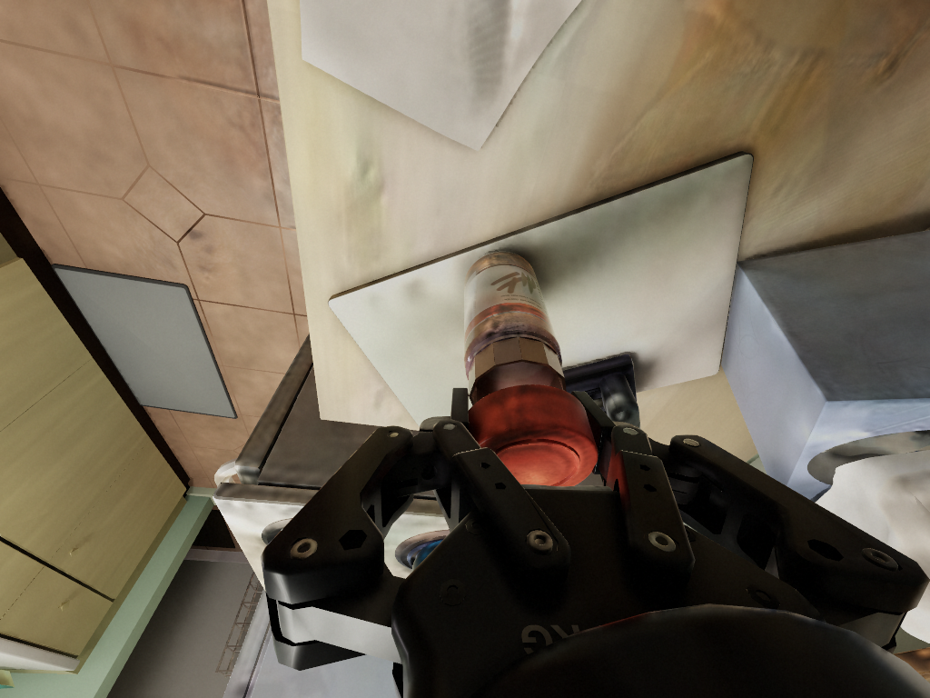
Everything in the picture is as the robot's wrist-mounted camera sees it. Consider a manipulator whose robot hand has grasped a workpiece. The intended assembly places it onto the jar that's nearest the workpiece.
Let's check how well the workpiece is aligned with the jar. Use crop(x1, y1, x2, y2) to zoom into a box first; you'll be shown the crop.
crop(430, 290, 650, 510)
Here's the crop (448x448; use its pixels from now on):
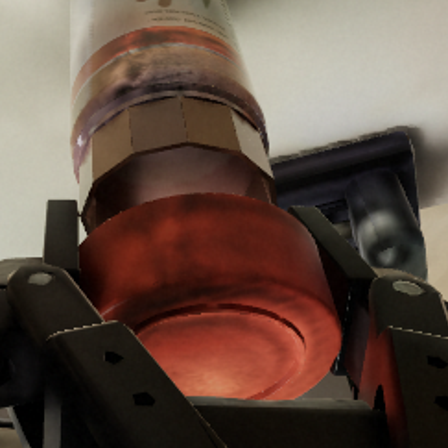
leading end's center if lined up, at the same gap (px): (190, 286)
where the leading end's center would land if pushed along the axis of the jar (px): (179, 209)
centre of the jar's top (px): (178, 215)
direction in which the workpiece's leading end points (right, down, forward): [-0.01, -0.64, 0.77]

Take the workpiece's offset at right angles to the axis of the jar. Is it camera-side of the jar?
Yes.

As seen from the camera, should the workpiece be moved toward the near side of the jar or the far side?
far
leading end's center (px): (190, 279)

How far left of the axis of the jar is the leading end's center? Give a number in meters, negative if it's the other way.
-0.0003
